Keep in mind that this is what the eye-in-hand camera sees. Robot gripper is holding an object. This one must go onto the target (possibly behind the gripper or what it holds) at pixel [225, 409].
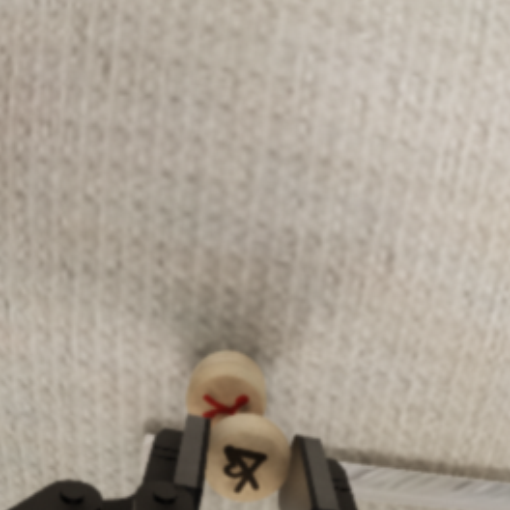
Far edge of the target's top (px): (225, 442)
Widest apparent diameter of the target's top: 76 px
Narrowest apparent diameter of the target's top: 66 px
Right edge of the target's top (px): (264, 410)
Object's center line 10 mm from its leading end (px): (245, 466)
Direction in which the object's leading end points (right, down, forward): [-0.06, -0.45, 0.89]
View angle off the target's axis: 29 deg
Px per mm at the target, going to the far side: 2.9
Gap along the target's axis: 15.8 mm
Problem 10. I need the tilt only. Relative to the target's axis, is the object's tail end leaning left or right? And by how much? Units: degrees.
0 deg
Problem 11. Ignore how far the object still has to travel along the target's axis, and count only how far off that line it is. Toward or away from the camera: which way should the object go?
Toward the camera
